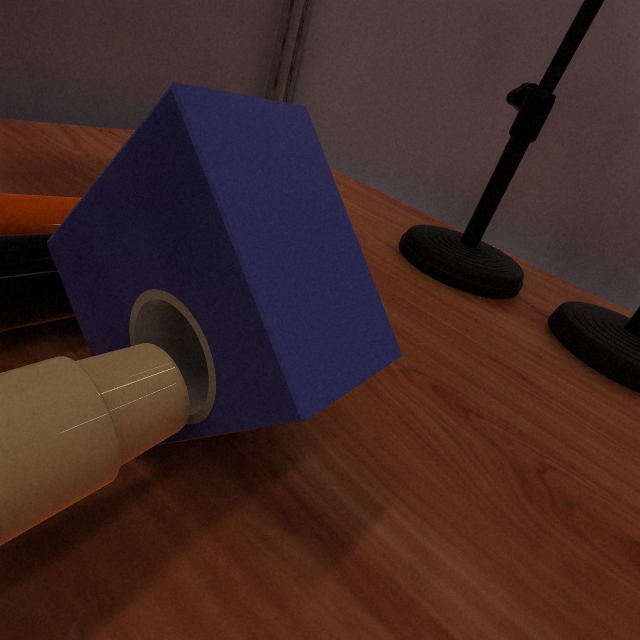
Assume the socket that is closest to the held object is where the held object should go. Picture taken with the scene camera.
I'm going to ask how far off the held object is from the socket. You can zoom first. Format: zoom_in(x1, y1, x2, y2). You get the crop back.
zoom_in(0, 230, 280, 510)
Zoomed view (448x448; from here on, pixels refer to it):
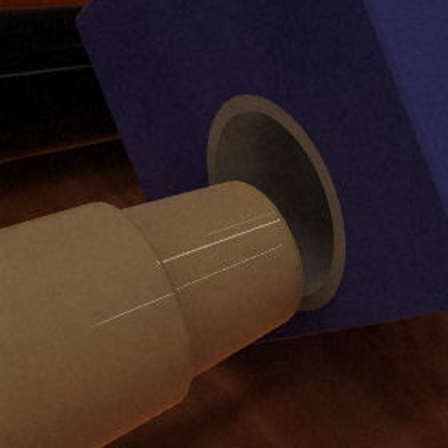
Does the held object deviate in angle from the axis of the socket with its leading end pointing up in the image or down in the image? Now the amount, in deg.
0 degrees
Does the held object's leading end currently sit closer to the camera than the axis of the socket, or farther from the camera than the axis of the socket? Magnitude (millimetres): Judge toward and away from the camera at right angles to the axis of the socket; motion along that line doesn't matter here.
3.7 mm farther
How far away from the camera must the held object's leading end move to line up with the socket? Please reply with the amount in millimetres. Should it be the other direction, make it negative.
-3.7
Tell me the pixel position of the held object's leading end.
(259, 250)
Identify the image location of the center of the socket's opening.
(270, 205)
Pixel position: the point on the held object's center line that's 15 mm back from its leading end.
(172, 287)
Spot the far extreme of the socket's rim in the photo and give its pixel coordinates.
(227, 224)
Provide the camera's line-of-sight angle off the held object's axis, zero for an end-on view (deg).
62
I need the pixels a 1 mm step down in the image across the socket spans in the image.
6.0
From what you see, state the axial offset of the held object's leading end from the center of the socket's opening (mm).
2.8
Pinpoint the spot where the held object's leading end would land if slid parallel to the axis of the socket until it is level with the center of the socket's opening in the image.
(273, 244)
